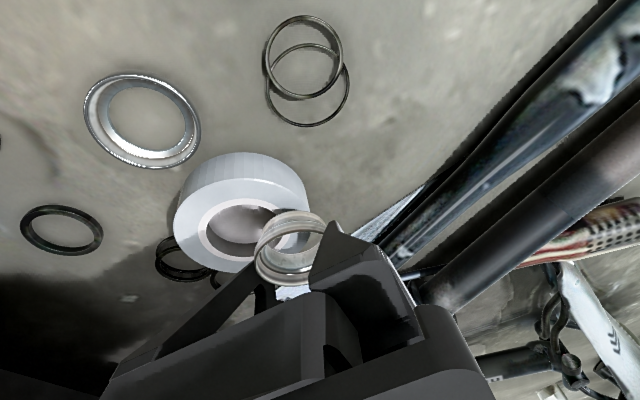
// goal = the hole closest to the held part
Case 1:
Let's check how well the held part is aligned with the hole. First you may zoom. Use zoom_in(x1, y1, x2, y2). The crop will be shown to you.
zoom_in(170, 70, 450, 350)
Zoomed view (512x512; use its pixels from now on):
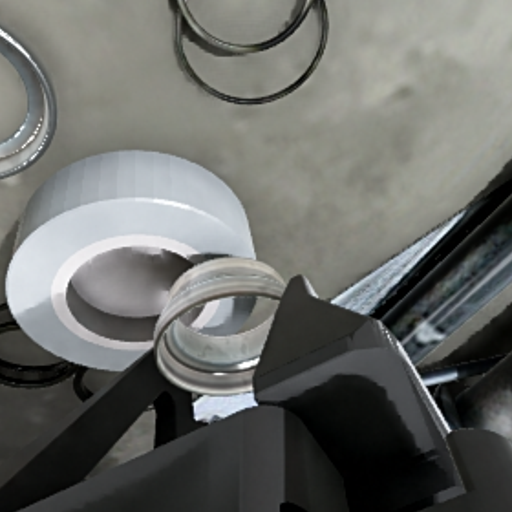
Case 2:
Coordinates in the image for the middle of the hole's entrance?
[138, 297]
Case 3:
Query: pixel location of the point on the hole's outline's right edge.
[208, 291]
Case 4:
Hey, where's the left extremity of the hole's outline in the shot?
[66, 303]
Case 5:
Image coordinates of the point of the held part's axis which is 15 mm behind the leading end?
[234, 341]
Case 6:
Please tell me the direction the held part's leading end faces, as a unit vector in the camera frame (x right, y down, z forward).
[-0.17, -0.64, 0.75]
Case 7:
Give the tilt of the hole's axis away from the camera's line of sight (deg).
46°
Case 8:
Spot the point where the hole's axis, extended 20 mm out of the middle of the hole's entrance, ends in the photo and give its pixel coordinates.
[138, 351]
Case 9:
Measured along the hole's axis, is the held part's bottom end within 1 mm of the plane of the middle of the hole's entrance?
No
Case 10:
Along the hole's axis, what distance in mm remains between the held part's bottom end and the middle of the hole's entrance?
10.5 mm
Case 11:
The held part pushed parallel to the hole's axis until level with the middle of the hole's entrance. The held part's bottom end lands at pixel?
[223, 274]
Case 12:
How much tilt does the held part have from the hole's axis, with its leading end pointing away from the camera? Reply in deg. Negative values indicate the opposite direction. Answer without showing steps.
0
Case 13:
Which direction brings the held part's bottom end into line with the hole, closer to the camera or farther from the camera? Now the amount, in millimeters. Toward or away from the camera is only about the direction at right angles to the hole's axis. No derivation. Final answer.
Farther, 6.7 mm
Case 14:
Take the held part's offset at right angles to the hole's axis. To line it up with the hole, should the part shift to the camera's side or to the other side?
the other side
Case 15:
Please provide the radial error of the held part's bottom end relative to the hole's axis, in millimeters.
26.1 mm
